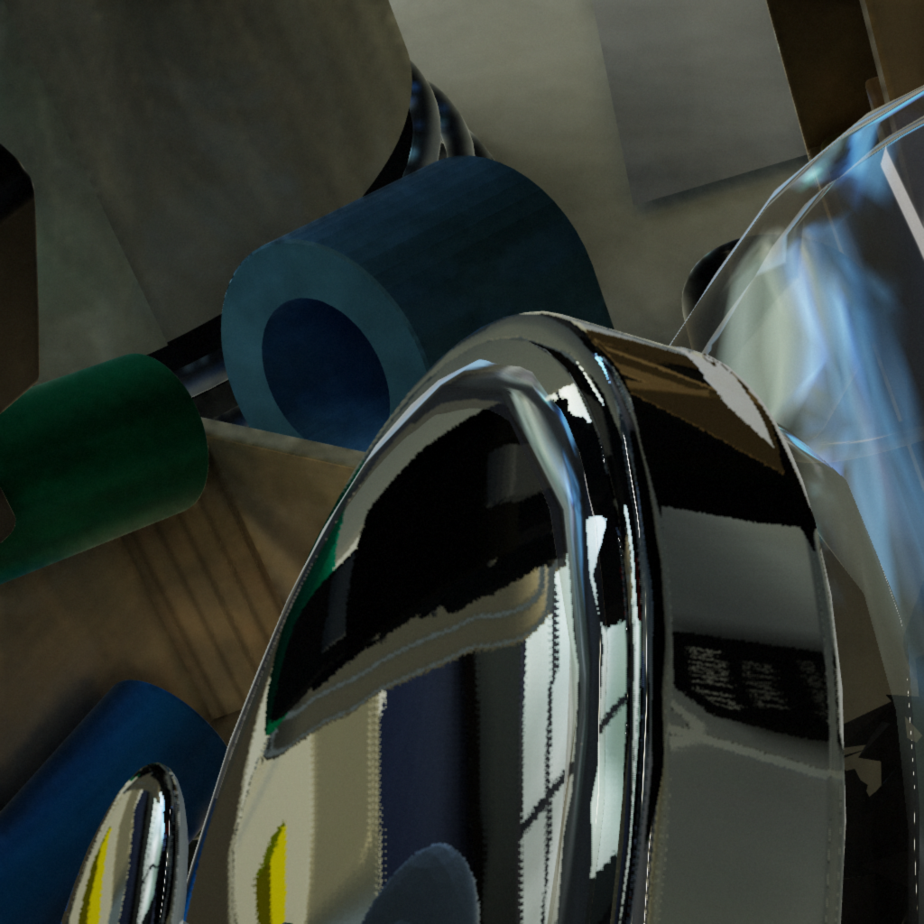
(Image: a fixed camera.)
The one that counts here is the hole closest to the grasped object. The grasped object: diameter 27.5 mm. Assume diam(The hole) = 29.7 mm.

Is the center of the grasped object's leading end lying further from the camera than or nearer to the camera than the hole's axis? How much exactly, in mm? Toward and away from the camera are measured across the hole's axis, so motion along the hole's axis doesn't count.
Further, 1.6 mm
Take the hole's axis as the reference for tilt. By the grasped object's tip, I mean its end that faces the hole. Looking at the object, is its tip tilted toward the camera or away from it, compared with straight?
toward
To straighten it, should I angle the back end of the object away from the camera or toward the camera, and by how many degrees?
Toward the camera, 2 degrees
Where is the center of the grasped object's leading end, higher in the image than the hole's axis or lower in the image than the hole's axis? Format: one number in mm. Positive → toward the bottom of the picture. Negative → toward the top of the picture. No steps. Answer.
-5.5
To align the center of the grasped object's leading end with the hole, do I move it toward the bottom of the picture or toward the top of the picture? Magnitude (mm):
Down, 5.5 mm
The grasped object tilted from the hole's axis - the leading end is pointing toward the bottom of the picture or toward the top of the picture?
Down
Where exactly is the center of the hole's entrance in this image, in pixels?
x=324, y=378
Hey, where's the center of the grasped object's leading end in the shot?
x=156, y=432
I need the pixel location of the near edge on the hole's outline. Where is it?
x=375, y=351
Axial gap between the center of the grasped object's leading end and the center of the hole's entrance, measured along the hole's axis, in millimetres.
36.3 mm
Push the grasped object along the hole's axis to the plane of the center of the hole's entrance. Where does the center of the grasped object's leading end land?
x=304, y=353
